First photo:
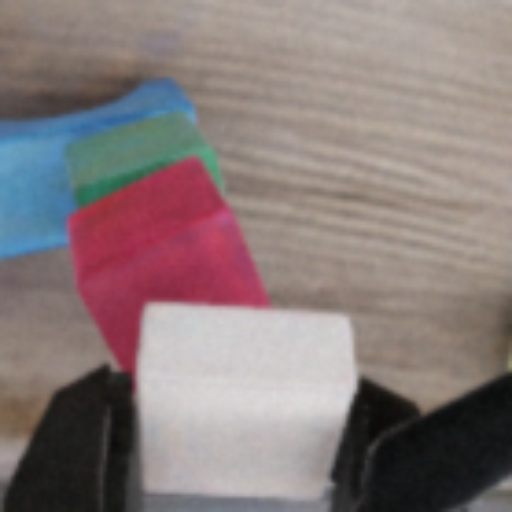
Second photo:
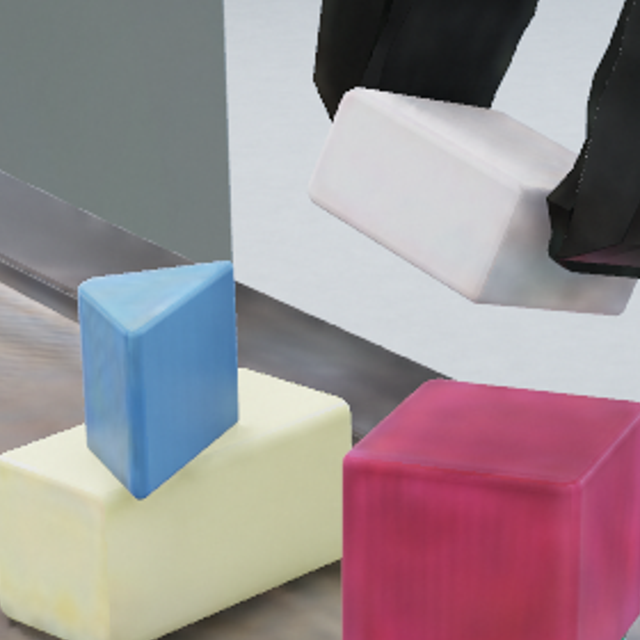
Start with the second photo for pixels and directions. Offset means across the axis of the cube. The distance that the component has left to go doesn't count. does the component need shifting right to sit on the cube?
yes
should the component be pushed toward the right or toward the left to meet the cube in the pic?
toward the right
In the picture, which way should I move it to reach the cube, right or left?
right
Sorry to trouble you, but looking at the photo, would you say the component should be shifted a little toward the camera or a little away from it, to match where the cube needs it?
toward
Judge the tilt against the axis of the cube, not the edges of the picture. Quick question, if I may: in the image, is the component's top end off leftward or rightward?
It is off 22° rightward.
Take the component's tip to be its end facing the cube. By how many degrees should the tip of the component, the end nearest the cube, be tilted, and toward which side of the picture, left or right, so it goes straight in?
22° to the right
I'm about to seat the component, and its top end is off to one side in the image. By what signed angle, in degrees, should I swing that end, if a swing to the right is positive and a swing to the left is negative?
-22°
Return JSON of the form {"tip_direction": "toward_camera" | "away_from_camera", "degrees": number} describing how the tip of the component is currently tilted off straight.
{"tip_direction": "toward_camera", "degrees": 4}
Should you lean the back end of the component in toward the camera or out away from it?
toward
